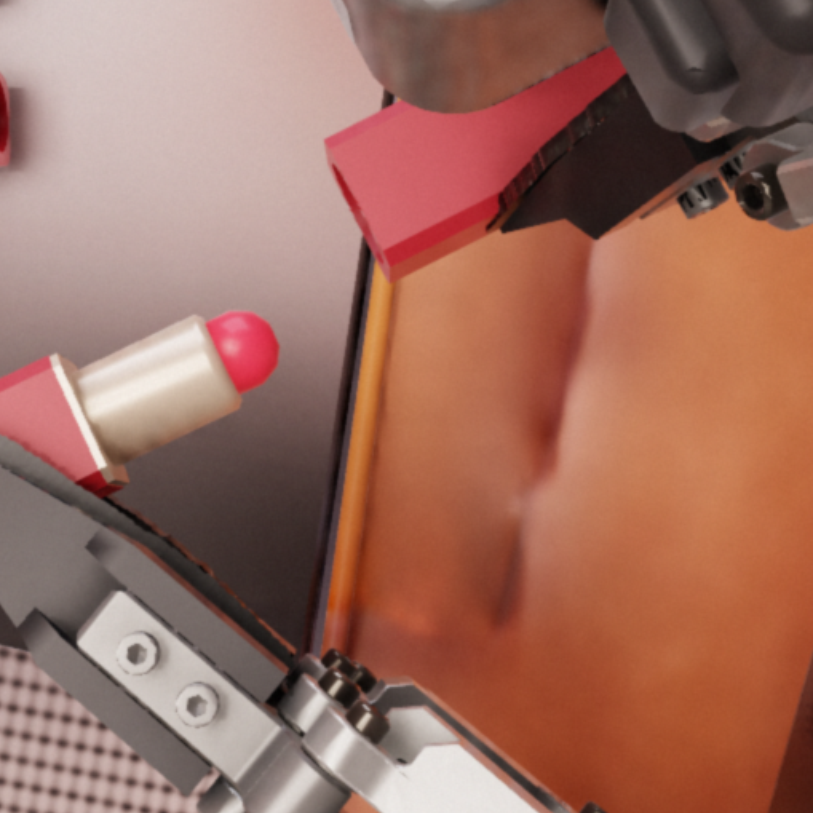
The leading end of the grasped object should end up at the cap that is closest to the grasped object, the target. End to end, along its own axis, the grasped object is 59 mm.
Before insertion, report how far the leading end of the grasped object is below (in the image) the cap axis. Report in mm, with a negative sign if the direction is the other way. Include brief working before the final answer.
Leading end at (273, 333), cap at (357, 213)
Gap along the axis ≈ 18.8 mm
Pushed straight in, it lands at (387, 276)
Its miss has a component of 69.6 px down in the image
Scale that way ≈ 6.81 px/mm
Offset = 69.6 / 6.81 = 10.2 mm
Answer: +10.2
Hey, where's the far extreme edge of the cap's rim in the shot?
(354, 216)
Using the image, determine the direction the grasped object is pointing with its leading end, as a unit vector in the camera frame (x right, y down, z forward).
[0.90, -0.43, -0.01]
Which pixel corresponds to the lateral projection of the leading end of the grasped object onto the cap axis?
(242, 272)
